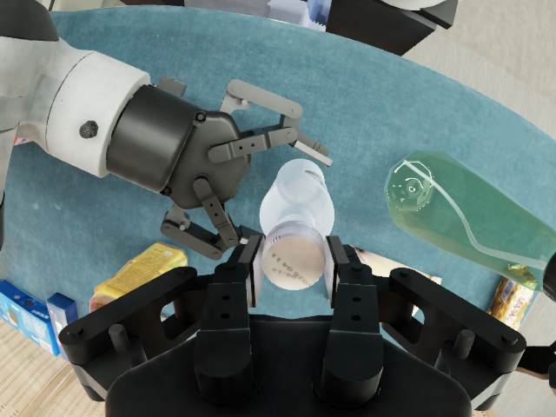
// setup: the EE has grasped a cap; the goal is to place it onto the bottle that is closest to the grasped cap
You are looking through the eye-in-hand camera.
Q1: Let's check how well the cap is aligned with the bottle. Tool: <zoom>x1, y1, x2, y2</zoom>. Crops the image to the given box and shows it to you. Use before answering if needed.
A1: <zoom>240, 170, 360, 290</zoom>
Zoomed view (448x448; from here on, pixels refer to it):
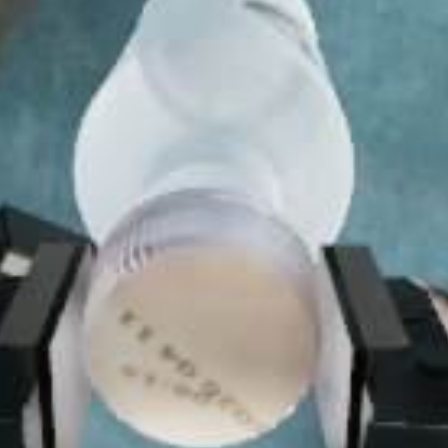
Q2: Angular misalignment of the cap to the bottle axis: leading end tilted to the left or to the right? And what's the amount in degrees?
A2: left, 1°
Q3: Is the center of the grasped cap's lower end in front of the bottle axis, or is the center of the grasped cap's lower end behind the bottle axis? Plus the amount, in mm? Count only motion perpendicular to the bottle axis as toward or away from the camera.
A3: in front, 0.6 mm
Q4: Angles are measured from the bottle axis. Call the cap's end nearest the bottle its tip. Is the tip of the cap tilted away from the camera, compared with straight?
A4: No
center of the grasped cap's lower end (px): [204, 293]
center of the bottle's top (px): [207, 234]
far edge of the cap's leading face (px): [196, 390]
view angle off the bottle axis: 19°
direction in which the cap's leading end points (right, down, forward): [0.06, -0.30, 0.95]
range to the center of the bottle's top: 18.2 cm
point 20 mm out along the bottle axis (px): [203, 277]
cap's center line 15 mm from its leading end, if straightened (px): [200, 335]
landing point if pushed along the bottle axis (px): [208, 231]
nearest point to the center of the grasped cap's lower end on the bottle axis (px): [202, 296]
